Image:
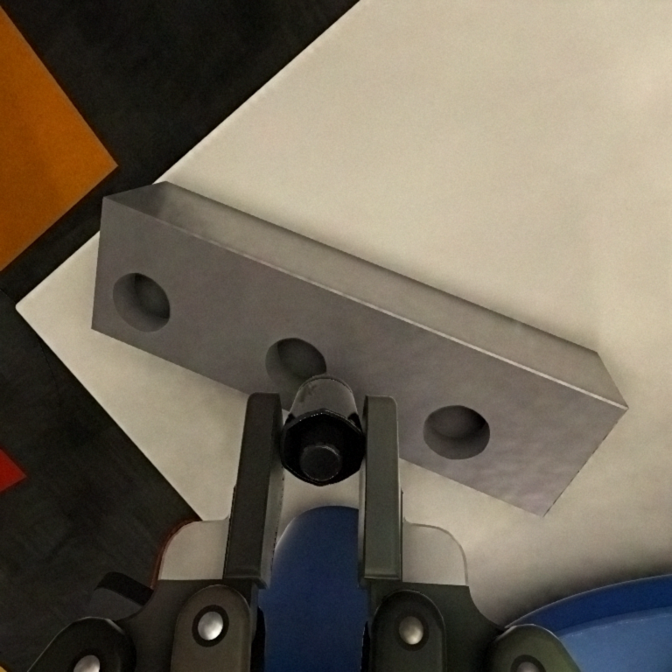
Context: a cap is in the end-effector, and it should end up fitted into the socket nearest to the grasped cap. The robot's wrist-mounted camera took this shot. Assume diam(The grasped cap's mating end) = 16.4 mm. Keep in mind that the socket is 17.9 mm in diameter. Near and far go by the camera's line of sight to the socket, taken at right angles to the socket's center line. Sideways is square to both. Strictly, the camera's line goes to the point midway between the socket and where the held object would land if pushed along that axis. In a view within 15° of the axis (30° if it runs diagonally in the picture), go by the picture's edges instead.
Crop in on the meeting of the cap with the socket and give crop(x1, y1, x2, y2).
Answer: crop(240, 310, 460, 530)
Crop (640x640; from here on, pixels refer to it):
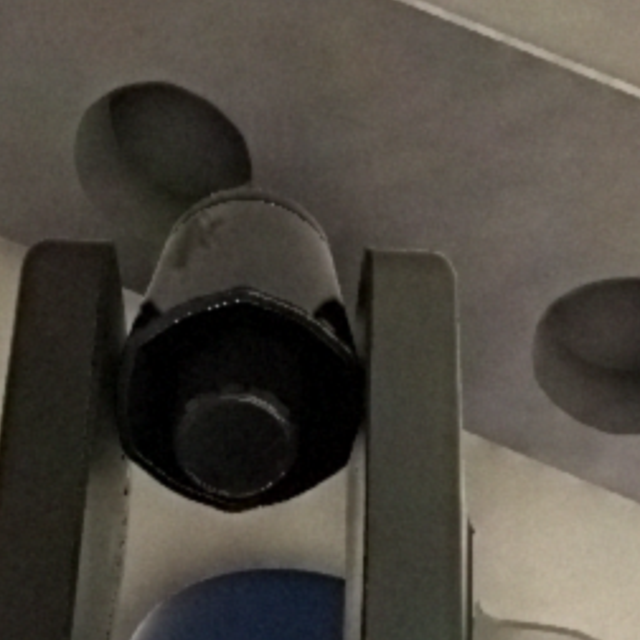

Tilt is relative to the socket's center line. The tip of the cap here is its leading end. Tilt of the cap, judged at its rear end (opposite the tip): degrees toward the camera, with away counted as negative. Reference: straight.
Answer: 11°

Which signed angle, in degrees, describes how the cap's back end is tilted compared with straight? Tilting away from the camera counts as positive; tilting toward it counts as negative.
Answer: -11°

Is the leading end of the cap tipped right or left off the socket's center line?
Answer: Left

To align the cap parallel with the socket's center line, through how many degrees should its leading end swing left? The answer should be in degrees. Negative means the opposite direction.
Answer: -8
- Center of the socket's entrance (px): [162, 166]
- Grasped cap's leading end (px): [247, 263]
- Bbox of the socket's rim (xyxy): [74, 81, 252, 246]
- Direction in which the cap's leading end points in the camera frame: [0.01, -0.33, 0.94]
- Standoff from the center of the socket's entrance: 11.2 mm
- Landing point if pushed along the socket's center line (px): [275, 200]
